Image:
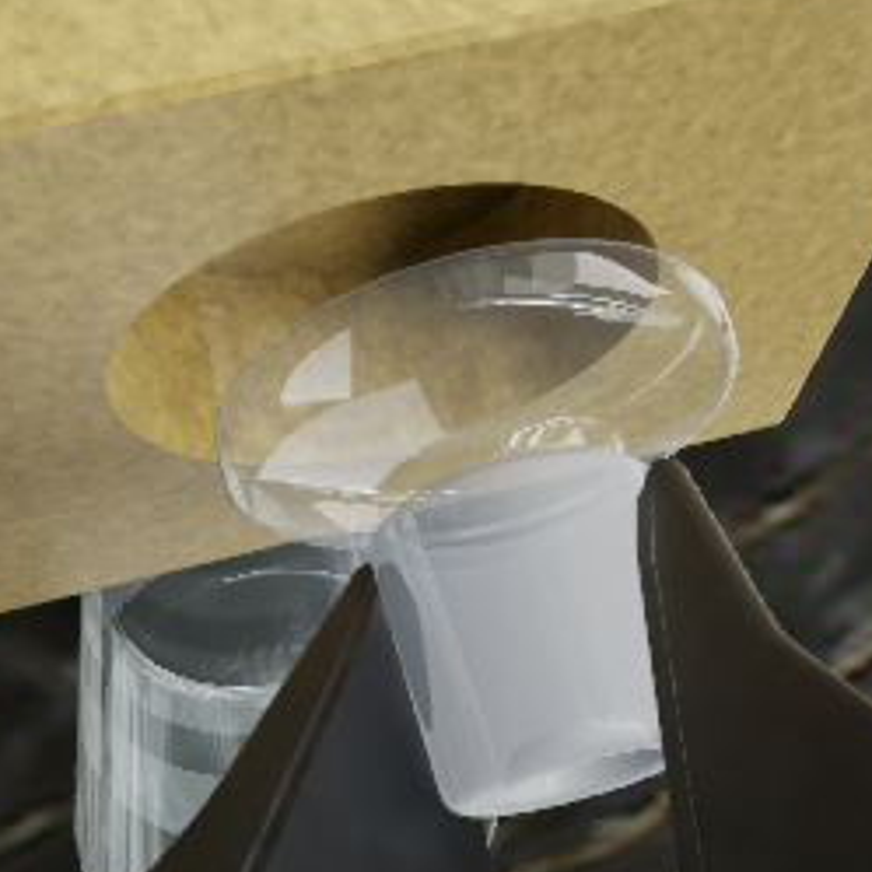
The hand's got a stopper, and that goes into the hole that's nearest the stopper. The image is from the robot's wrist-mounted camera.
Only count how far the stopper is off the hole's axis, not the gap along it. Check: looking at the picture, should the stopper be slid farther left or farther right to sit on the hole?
Farther left
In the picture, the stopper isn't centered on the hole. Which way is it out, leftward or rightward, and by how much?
Rightward, 5 mm
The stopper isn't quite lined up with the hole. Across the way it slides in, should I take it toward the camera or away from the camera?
toward
